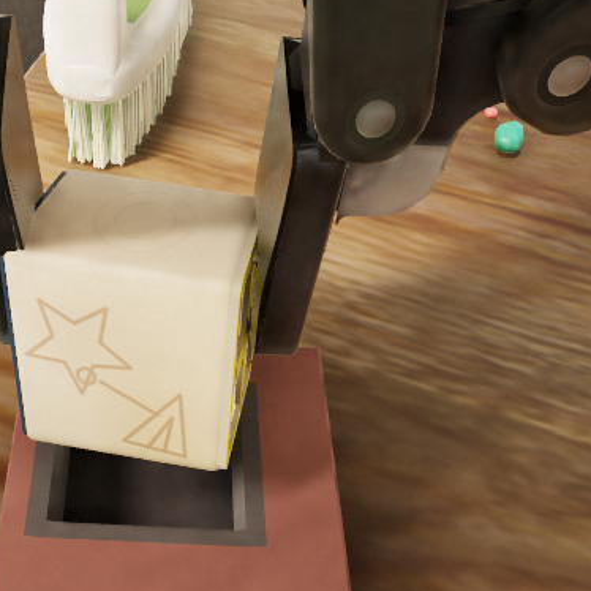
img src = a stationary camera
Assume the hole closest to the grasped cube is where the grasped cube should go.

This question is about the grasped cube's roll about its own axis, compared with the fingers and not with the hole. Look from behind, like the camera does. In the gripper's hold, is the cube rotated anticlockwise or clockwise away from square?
It's rotated clockwise by 12 degrees.

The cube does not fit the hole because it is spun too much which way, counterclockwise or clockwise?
clockwise

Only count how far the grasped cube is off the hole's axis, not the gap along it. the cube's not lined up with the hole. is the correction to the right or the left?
to the right

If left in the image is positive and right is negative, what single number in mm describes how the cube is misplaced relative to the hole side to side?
+0.7 mm

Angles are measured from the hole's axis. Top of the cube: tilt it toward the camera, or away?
Toward

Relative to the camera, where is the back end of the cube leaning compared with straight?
Away from the camera

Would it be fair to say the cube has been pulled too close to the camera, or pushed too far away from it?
pushed

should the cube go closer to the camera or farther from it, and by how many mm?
closer to the camera, 1.5 mm

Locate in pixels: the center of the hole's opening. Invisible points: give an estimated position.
(149, 452)

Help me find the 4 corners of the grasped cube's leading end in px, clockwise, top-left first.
(78, 342), (251, 368), (225, 476), (21, 444)

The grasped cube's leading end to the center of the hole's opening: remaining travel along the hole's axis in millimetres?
9.9 mm

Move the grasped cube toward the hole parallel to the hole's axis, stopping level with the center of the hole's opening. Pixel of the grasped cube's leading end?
(145, 445)
